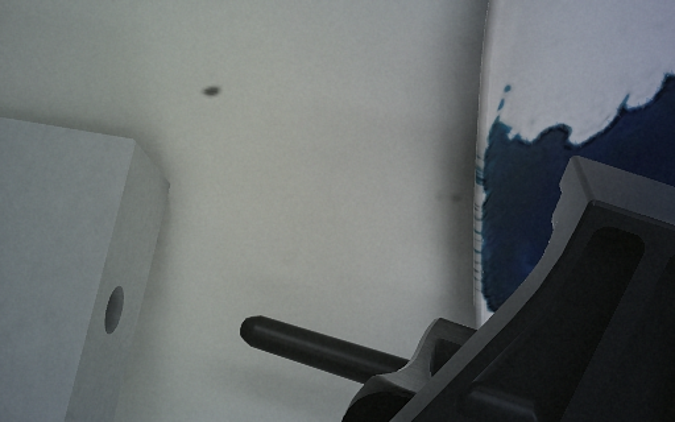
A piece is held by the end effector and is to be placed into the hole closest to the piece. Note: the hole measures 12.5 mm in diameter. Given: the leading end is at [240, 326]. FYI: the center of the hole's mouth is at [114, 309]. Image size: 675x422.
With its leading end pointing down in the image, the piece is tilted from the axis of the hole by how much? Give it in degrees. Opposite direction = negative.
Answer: -7
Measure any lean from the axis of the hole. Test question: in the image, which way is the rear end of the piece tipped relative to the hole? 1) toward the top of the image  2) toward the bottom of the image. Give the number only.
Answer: 2
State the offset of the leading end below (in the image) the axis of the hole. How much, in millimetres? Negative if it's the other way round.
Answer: -1.6
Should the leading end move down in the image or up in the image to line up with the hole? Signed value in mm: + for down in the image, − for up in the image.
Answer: 1.6
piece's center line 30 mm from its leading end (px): [353, 361]
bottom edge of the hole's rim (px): [108, 334]
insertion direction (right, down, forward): [-0.98, -0.17, 0.06]
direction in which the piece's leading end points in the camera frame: [-0.95, -0.30, 0.00]
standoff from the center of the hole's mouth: 33.0 mm
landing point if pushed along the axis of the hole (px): [115, 303]
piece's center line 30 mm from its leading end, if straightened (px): [357, 347]
